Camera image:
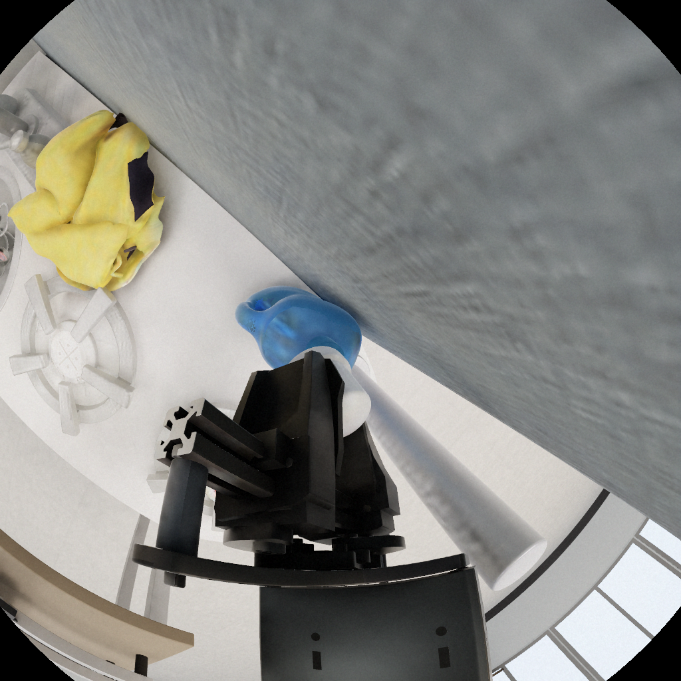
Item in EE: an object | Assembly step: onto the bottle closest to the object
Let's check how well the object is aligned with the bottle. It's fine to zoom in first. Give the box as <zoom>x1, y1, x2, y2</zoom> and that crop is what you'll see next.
<zoom>230, 310, 360, 440</zoom>
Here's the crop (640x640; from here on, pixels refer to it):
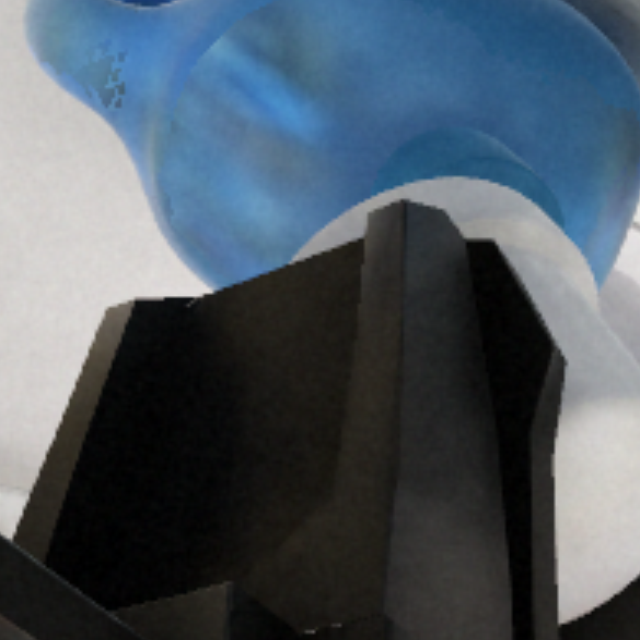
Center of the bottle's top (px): (481, 245)
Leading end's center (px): (412, 325)
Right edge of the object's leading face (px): (563, 288)
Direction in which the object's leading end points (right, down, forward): [-0.48, -0.46, 0.75]
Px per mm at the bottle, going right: 11.4
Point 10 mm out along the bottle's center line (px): (511, 281)
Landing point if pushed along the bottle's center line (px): (373, 256)
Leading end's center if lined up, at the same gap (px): (535, 310)
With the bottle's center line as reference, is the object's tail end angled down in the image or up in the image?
Down
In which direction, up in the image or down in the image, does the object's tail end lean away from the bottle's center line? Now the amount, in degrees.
Down, 16°
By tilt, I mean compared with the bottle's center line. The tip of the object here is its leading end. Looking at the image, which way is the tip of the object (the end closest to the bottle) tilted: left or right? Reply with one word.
left
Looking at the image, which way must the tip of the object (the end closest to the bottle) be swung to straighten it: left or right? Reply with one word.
right
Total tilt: 21°
